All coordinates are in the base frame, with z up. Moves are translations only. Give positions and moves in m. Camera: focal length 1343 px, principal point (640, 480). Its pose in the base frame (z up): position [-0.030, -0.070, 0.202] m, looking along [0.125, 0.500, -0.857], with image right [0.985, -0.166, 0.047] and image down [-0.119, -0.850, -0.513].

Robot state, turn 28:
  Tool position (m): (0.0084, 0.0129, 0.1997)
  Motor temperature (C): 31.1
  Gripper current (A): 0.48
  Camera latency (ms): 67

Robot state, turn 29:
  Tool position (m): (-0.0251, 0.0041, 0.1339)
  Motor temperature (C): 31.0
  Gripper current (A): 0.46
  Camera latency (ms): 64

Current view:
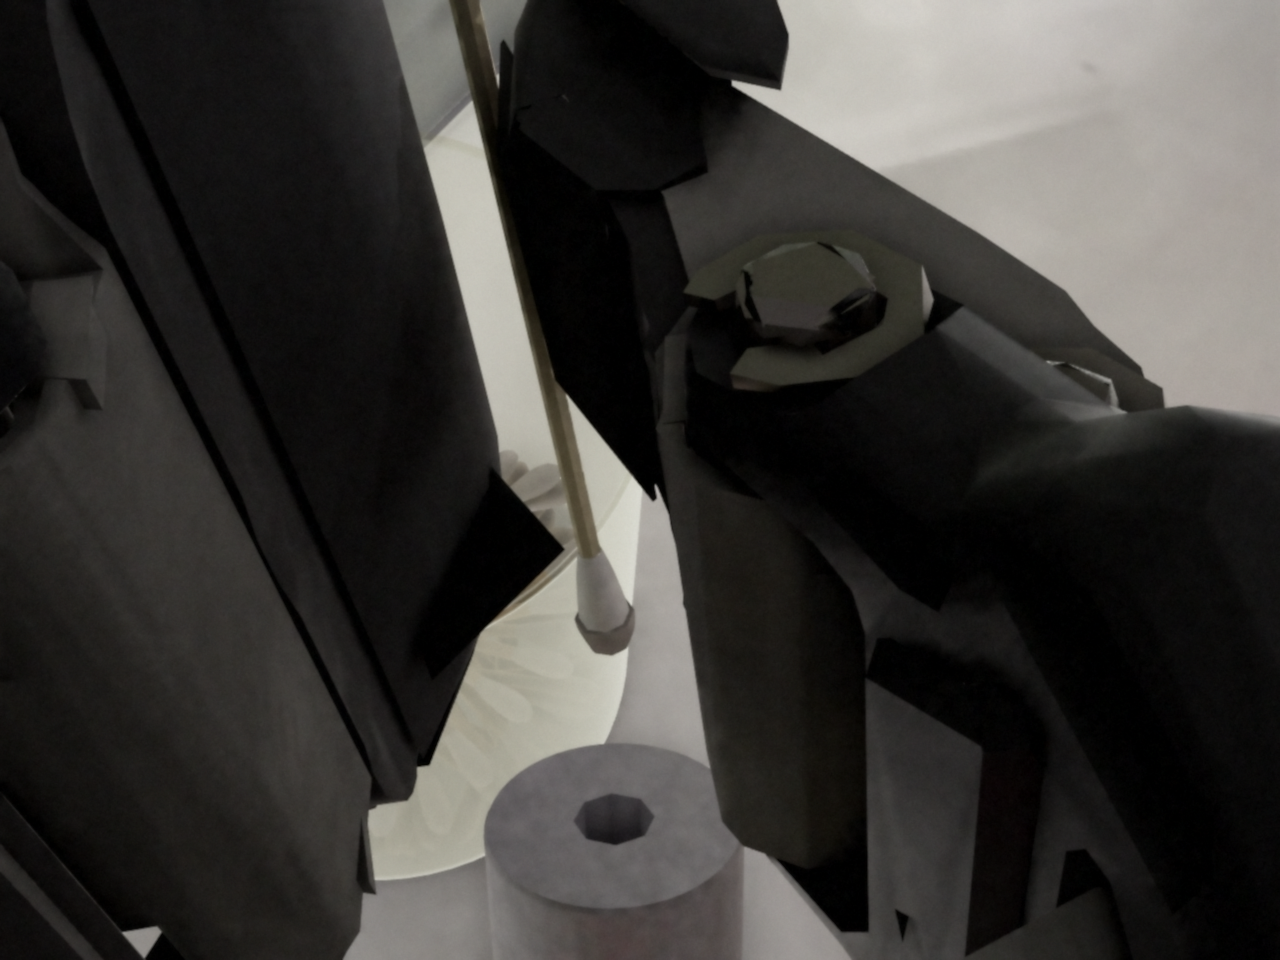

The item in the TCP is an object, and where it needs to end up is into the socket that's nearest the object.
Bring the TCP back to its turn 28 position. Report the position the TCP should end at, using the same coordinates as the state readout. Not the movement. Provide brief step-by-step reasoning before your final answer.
Now at (-0.0251, 0.0041, 0.1339)
Move by (0.0335, 0.0088, 0.0658)
x: -0.0251 + 0.0335 = 0.0084
y: 0.0041 + 0.0088 = 0.0129
z: 0.1339 + 0.0658 = 0.1997
Answer: (0.0084, 0.0129, 0.1997)
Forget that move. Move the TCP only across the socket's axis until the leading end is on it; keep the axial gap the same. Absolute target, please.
(-0.0249, 0.0075, 0.1315)
